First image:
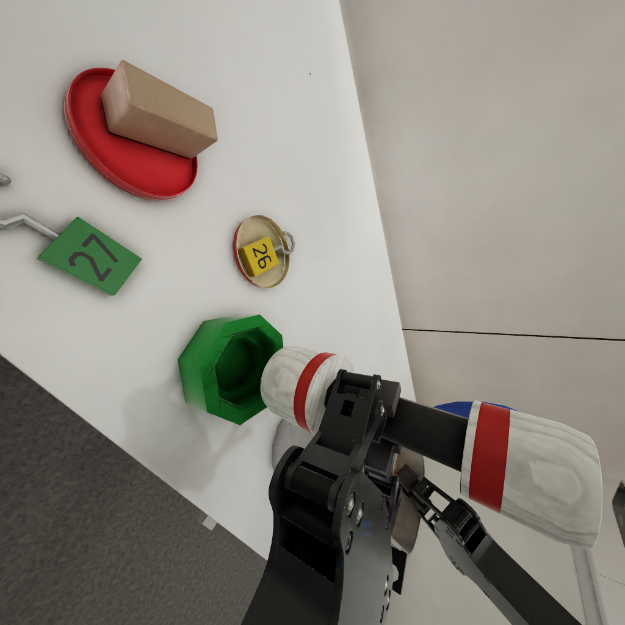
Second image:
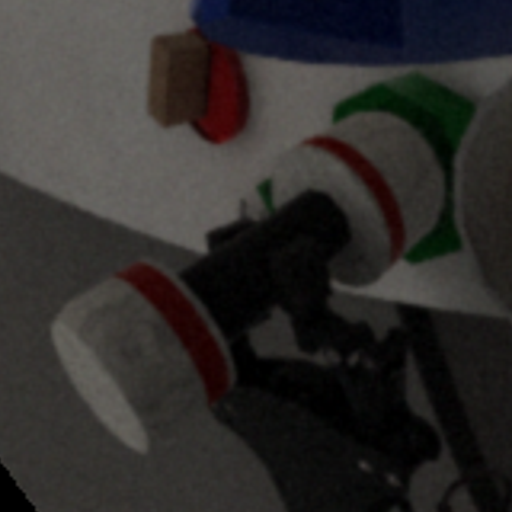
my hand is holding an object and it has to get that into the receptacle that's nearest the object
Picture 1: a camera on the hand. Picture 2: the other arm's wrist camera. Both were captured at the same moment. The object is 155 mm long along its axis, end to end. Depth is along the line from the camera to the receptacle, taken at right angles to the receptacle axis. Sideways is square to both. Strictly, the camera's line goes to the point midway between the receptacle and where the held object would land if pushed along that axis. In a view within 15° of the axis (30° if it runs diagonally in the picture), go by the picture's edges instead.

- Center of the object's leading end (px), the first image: (285, 377)
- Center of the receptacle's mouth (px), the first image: (250, 367)
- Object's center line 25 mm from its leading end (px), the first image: (310, 386)
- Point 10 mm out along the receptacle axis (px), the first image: (259, 369)
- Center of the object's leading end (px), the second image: (393, 170)
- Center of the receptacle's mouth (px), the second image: (393, 176)
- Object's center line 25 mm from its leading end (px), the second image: (358, 196)
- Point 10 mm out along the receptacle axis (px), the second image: (380, 183)
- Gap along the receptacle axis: 19.1 mm
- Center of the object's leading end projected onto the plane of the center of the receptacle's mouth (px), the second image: (420, 157)
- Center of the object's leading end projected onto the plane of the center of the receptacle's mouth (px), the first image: (267, 373)
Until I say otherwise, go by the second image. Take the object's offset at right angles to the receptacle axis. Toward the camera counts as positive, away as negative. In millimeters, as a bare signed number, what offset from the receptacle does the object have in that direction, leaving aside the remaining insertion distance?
19.5
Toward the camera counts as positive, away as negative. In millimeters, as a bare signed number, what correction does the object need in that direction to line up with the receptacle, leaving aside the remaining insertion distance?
-19.5
